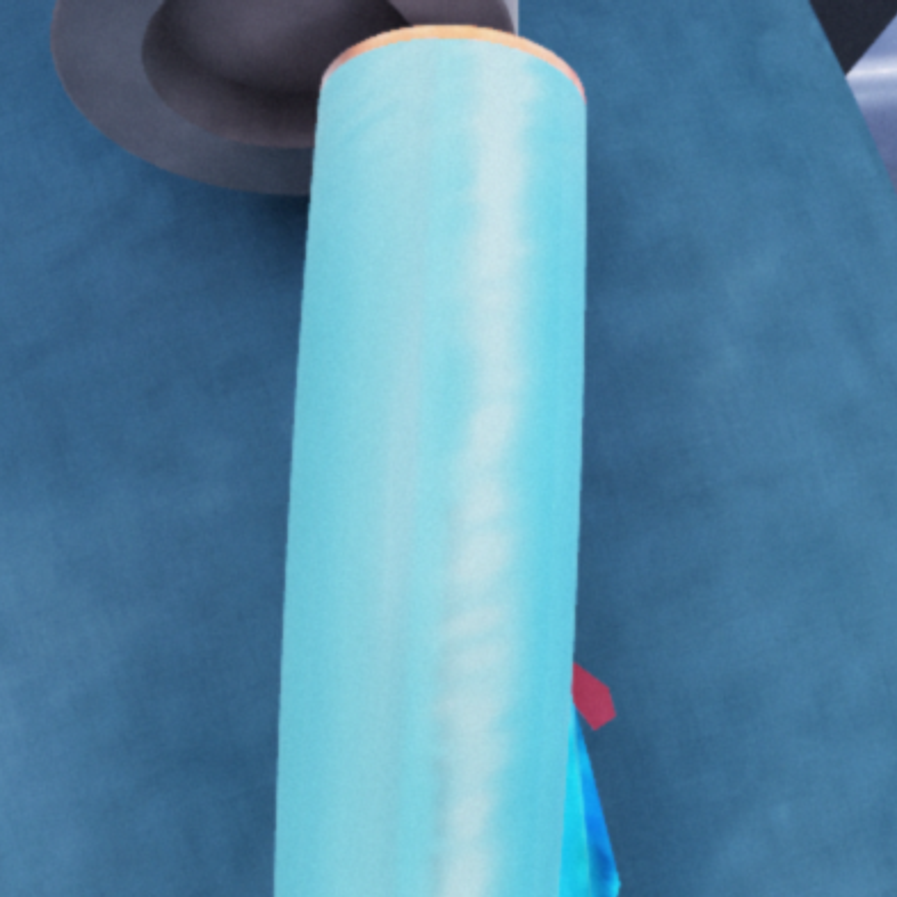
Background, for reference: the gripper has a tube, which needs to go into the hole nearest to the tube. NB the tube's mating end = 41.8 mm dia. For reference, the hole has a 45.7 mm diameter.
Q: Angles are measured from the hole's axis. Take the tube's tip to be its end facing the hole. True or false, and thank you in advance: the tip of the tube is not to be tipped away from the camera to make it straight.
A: False
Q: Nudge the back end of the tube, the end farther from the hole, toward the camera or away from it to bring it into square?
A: Toward the camera
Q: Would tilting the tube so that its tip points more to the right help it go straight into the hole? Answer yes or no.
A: yes
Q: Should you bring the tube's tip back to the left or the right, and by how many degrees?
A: The right, 2°
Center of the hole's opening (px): [280, 63]
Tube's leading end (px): [452, 95]
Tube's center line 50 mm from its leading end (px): [440, 372]
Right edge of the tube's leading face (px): [581, 112]
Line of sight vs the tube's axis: 57°
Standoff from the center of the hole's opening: 6.8 mm
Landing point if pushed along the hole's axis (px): [454, 68]
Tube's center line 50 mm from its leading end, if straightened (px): [439, 343]
